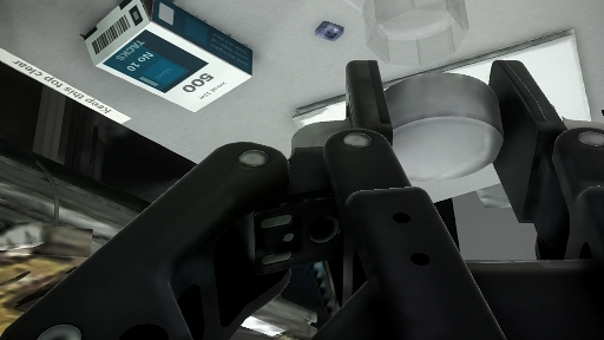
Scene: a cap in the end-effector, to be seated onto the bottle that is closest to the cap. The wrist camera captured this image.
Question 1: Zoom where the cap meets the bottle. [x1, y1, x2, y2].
[300, 0, 520, 220]
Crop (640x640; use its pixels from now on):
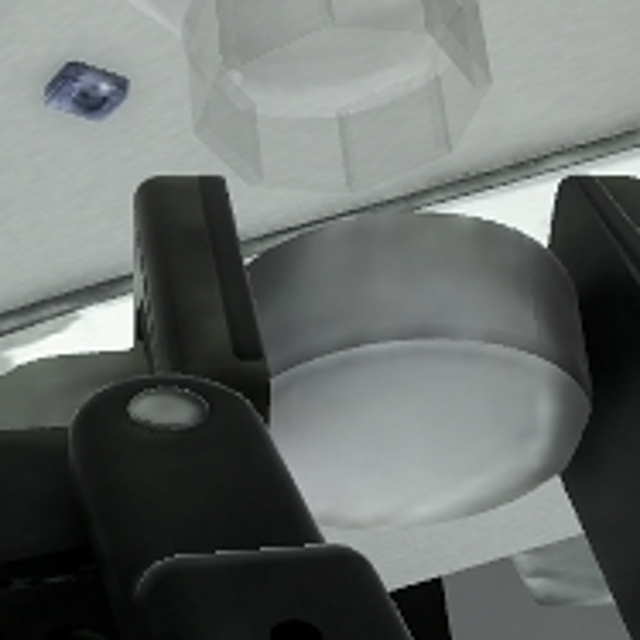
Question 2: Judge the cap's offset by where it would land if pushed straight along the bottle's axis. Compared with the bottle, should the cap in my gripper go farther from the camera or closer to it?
It should go closer to the camera.
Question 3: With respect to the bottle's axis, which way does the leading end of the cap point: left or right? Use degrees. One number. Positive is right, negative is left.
1
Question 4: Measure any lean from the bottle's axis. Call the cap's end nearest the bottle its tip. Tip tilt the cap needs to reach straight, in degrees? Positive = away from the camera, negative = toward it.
-2°
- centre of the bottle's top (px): [341, 109]
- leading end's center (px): [387, 316]
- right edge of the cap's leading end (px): [575, 292]
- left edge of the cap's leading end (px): [204, 340]
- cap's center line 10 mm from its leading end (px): [399, 423]
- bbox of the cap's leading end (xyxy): [204, 204, 575, 413]
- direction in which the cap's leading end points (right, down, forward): [0.00, -0.87, 0.49]
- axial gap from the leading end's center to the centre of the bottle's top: 16.6 mm
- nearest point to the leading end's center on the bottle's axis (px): [362, 280]
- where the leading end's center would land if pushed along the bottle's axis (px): [364, 148]
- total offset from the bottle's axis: 6.1 mm
